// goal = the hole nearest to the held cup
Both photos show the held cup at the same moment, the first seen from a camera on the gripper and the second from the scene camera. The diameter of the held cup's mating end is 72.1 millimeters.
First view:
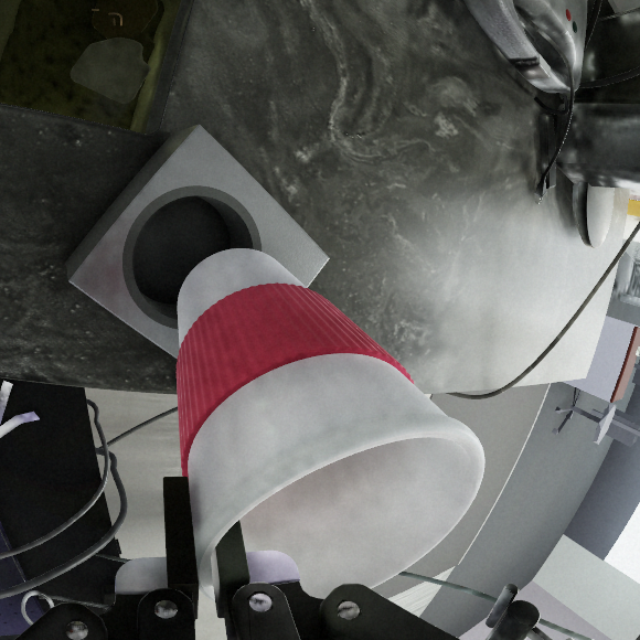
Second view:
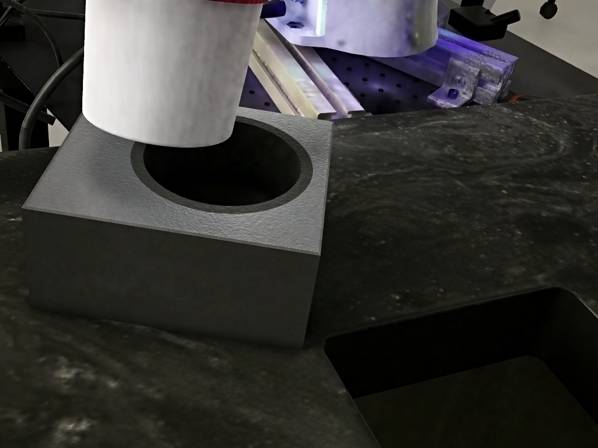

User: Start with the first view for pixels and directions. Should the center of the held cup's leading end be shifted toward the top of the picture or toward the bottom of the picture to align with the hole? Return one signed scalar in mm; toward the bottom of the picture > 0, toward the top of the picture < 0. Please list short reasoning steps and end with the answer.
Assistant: Leading end at (236, 303), hole at (195, 260)
Gap along the axis ≈ 11.3 mm
Pushed straight in, it lands at (228, 298)
Its miss has a component of 41.7 px toward the bottom of the picture
Scale that way ≈ 1.67 px/mm
Offset = 41.7 / 1.67 = 25.0 mm
Final answer: -25.0
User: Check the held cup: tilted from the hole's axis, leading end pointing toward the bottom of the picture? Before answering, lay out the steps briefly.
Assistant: Leading end at (236, 303)
50 mm back along its center line: (258, 348)
If it were straight, that would be at (278, 332)
The difference has a component of 14.1 px toward the bottom of the picture
At about 1.95 px/mm, that's 14.1 / 1.95 = 7.2 mm
Its rear end leans asin(7.2 / 50) = 8° that way, so its leading end points toward the top of the picture
Final answer: No
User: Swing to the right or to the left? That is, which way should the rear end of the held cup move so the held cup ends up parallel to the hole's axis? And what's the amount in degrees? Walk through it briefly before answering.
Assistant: Leading end at (236, 303)
50 mm back along its center line: (258, 348)
If it were straight, that would be at (278, 332)
The difference has a component of 18.7 px to the left
At about 1.89 px/mm, that's 18.7 / 1.89 = 9.9 mm
Its rear end leans asin(9.9 / 50) = 11° that way, so its leading end points to the right
Final answer: 11 deg right
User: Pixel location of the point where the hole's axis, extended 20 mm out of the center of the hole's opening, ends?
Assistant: (207, 267)
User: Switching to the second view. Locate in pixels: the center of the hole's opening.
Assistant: (223, 159)
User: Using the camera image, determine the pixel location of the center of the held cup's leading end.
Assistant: (158, 122)
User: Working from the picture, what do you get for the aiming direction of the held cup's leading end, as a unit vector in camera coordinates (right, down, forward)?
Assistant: [-0.20, 0.90, 0.39]
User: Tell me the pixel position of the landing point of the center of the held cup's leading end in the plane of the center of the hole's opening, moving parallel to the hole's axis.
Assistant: (157, 142)
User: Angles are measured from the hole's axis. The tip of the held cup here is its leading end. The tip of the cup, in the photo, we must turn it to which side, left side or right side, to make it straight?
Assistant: right
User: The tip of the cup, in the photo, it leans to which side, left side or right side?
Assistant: left
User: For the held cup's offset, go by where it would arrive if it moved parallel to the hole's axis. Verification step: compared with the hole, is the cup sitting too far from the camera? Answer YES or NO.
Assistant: YES
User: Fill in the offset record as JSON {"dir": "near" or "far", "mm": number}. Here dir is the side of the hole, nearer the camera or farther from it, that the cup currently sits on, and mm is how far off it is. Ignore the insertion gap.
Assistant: {"dir": "far", "mm": 9.9}
